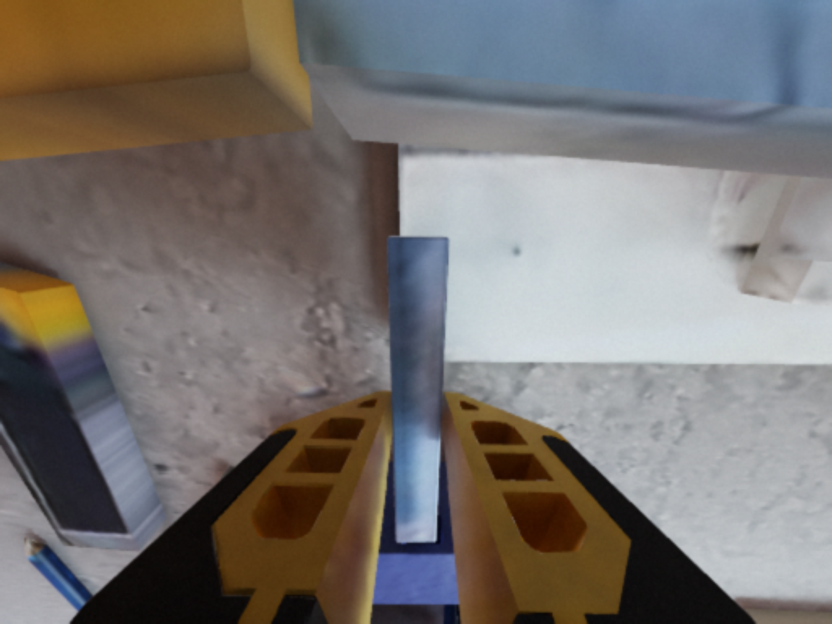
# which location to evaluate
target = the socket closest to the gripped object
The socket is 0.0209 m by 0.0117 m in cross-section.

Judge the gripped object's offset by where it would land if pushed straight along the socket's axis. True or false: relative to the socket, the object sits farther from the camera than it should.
False
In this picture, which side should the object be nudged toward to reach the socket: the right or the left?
It should be nudged toward the right.
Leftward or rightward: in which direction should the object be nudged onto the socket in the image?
Rightward
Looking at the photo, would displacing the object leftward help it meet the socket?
No
